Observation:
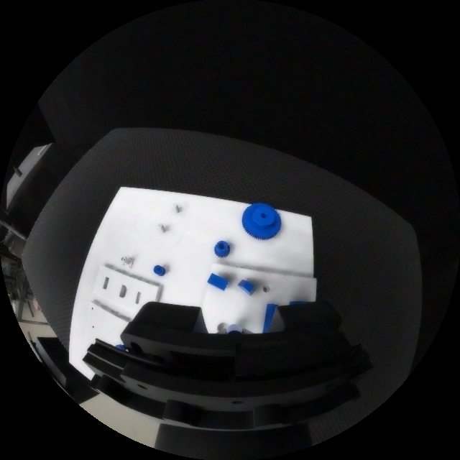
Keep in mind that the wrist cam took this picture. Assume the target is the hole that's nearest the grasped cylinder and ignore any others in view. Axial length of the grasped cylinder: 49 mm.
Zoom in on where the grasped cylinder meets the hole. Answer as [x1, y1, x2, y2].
[180, 280, 280, 380]
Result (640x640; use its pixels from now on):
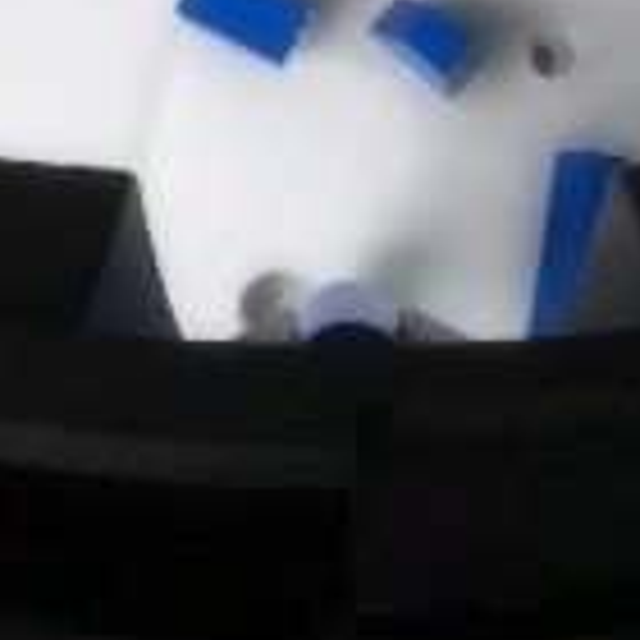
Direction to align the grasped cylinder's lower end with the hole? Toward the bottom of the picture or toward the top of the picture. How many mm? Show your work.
Leading end at (346, 321), hole at (282, 310)
Gap along the axis ≈ 12.1 mm
Pushed straight in, it lands at (341, 311)
Its miss has a component of 0.9 px toward the bottom of the picture
Scale that way ≈ 4.89 px/mm
Offset = 0.9 / 4.89 = 0.2 mm
Final answer: 0.2 mm up
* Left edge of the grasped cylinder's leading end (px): (301, 321)
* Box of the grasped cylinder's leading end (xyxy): [302, 280, 389, 362]
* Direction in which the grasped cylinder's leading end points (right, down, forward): [0.01, 0.45, 0.89]
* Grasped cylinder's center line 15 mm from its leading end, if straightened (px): (352, 336)
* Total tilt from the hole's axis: 4°
